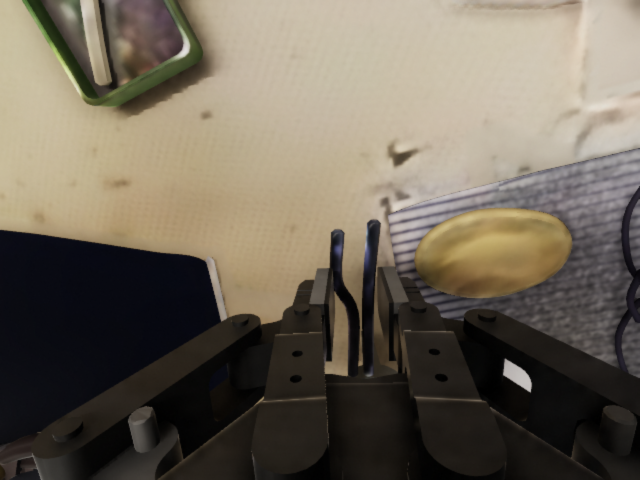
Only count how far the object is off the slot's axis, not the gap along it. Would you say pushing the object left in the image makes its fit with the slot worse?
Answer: Yes

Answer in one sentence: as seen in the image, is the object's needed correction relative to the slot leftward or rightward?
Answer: Its needed correction is rightward.

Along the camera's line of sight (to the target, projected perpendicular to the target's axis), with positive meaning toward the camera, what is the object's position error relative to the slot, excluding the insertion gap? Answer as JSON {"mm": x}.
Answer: {"mm": -1.5}

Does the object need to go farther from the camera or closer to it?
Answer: Closer to the camera, by 1.5 mm.

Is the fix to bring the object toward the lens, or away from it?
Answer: Toward the lens, 1.5 mm.

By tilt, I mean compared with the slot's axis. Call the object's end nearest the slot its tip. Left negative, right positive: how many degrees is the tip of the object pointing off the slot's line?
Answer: -2°
